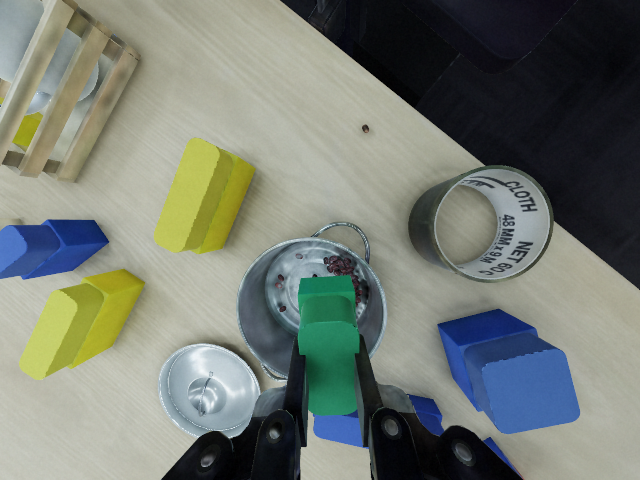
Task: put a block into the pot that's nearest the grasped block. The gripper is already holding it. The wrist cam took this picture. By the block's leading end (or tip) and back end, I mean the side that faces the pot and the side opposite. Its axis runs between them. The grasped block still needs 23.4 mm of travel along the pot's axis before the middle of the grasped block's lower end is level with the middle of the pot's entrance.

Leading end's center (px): [328, 318]
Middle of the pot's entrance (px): [309, 313]
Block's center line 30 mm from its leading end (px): [330, 357]
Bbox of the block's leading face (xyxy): [300, 275, 352, 356]
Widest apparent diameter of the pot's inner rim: 147 px
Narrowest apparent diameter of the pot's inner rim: 138 px
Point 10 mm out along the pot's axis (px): [307, 319]
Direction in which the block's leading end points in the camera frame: [0.00, -0.31, 0.95]
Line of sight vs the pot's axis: 26°
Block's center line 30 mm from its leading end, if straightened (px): [325, 346]
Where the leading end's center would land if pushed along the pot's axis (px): [329, 304]
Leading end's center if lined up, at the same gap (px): [304, 328]
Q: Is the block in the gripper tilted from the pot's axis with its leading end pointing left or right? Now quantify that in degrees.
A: Left, 7°
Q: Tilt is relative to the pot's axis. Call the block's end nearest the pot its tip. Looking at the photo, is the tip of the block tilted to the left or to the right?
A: To the left.
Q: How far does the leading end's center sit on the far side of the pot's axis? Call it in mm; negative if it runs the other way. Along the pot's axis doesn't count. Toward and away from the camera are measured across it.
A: -10.5
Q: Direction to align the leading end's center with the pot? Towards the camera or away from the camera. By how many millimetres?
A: Away, 10.5 mm
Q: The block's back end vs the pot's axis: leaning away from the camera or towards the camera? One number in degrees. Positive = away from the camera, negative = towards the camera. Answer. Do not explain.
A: 12
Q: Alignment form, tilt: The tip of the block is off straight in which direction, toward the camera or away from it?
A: The tip is off straight by 12° toward the camera.
